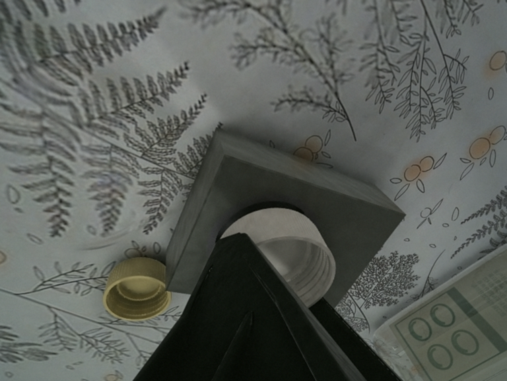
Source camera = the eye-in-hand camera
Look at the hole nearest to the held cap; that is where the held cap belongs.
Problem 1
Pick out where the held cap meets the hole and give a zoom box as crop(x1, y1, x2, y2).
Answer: crop(160, 140, 330, 310)
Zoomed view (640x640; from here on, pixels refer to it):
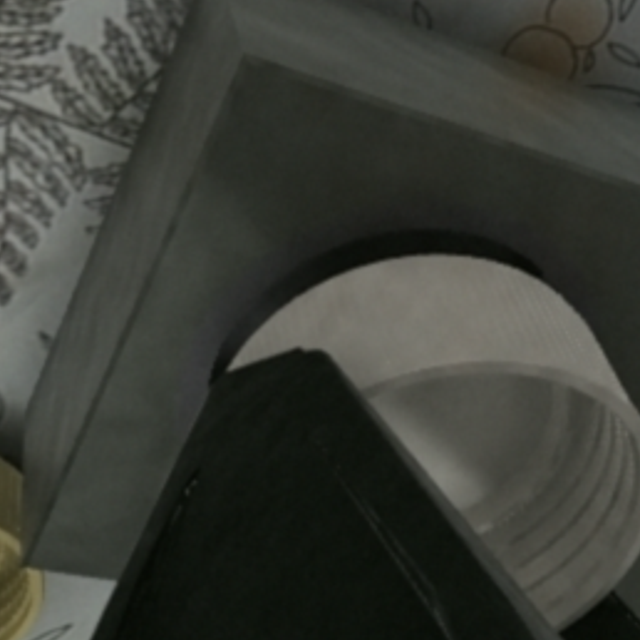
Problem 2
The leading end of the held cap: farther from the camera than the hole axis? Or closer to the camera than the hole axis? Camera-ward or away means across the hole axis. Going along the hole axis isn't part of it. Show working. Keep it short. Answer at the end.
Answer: Leading end at [405, 410], hole at [395, 388]
Gap along the axis ≈ 8.6 mm
Pushed straight in, it lands at [385, 356]
Its miss has a component of 33.5 px closer to the camera
Scale that way ≈ 7.0 px/mm
Offset = 33.5 / 7.0 = 4.8 mm
So: Closer
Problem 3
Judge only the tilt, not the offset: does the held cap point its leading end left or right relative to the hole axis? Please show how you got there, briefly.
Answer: Leading end at [405, 410]
10 mm back along its center line: [428, 483]
If it were straight, that would be at [431, 481]
The difference has a component of 3.1 px left
At about 10.71 px/mm, that's 3.1 / 10.71 = 0.3 mm
Its rear end leans asin(0.3 / 10) = 2° that way, so its leading end points right
So: Right
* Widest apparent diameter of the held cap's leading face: 393 px
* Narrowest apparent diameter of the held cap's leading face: 284 px
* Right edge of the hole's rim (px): [571, 323]
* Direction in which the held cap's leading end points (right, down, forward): [-0.18, -0.53, 0.83]
